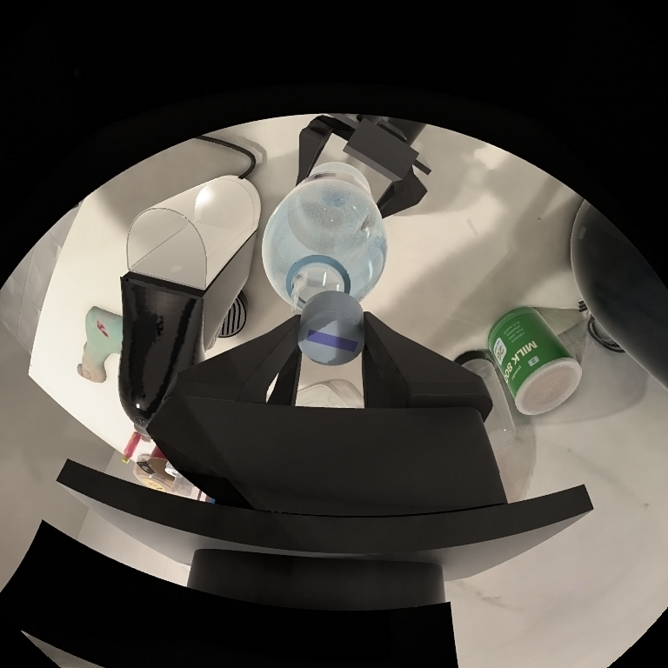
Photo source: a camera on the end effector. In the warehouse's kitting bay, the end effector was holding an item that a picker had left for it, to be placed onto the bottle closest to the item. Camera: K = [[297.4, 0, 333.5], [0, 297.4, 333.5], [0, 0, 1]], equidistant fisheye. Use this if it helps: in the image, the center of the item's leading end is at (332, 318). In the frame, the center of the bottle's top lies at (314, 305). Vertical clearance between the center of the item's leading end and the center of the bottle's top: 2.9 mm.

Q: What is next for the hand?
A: Move the item 8.9 mm left and 3.9 mm towards the camera. Then guide it straight on.
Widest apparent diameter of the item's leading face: 63 px
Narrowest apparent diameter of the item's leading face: 53 px
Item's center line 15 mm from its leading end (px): (331, 338)
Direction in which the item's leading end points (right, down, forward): [0.04, -0.58, 0.81]
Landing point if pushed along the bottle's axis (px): (332, 315)
